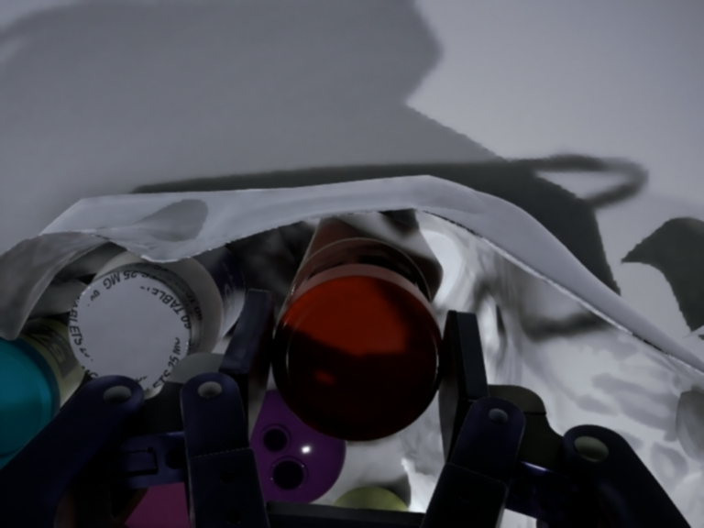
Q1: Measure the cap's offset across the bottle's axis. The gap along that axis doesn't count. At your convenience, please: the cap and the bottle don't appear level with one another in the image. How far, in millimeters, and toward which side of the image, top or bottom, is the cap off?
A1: Toward the bottom, 3.7 mm

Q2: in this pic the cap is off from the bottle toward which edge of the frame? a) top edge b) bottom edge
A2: b

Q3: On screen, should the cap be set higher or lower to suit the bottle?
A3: higher

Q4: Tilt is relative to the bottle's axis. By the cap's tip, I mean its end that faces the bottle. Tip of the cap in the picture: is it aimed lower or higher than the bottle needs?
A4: higher
